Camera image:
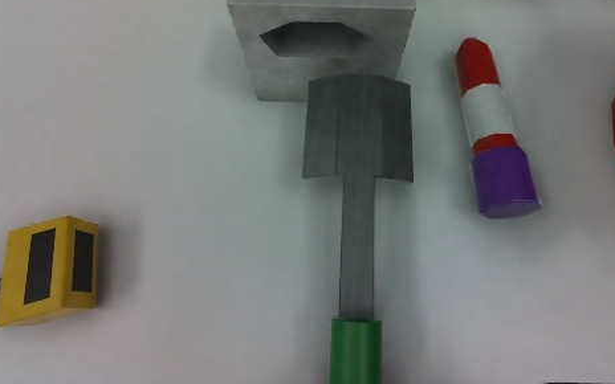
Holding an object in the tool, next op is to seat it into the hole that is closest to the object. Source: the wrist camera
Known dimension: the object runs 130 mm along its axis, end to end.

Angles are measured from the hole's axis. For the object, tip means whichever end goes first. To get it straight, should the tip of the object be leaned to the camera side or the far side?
Lean it 7° to the far side.
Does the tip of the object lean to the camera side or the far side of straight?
It leans to the camera side, by 7°.
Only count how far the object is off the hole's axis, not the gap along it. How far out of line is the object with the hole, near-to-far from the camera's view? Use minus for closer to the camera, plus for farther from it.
+13 mm
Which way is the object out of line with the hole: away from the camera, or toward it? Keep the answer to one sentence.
It is out of line away from the camera.
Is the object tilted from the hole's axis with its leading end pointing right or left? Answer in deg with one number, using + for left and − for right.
-1
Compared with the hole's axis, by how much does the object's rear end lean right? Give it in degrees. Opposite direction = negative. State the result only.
-1
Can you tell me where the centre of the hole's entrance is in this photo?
(317, 41)
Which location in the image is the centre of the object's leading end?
(359, 84)
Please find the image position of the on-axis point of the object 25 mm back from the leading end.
(358, 146)
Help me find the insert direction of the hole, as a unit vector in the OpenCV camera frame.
[0.03, -0.91, 0.41]
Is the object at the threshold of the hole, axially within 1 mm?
no
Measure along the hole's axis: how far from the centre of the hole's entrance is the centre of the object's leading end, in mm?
8 mm
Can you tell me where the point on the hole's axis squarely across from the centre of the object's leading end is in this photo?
(316, 58)
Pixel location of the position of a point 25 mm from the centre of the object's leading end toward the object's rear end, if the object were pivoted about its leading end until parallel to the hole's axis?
(359, 142)
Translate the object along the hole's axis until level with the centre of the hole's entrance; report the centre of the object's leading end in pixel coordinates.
(359, 67)
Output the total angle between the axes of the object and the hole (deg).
7
